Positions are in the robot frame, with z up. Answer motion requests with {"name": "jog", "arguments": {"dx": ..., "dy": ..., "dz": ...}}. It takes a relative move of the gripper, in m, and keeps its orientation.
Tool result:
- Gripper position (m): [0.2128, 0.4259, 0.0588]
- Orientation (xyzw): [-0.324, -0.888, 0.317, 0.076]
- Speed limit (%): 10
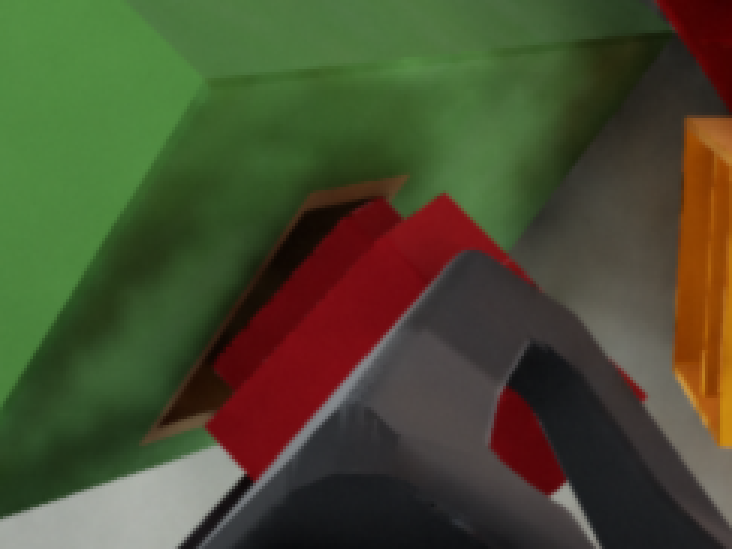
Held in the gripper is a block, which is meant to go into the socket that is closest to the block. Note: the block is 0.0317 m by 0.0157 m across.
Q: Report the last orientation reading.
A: [-0.324, -0.888, 0.317, 0.076]
